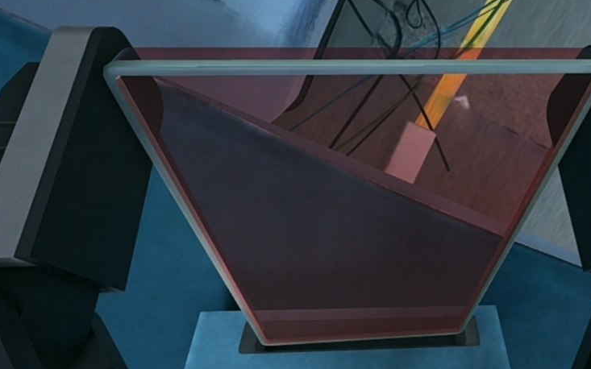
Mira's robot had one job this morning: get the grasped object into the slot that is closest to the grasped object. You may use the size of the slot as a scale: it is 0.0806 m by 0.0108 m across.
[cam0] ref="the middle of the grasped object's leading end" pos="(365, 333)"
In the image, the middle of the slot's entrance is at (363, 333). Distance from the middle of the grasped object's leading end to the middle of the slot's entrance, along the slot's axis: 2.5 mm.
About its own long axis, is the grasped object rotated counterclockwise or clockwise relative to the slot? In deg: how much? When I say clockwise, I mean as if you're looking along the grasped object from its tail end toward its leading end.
counterclockwise, 1°
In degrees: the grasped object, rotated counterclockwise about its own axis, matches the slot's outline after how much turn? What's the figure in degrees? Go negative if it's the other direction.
-1
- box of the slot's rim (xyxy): [253, 317, 467, 351]
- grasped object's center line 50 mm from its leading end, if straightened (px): (371, 263)
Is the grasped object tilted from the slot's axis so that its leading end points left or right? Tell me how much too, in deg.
right, 1°
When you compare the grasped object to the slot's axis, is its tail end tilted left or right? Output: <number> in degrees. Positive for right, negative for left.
-1
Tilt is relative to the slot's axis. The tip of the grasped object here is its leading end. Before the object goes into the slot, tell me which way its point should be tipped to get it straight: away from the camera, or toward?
Toward
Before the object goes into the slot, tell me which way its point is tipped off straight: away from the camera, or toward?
Away
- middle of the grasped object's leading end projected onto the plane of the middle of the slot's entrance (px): (365, 335)
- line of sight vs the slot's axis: 23°
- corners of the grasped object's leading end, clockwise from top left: (266, 330), (458, 319), (460, 335), (264, 347)
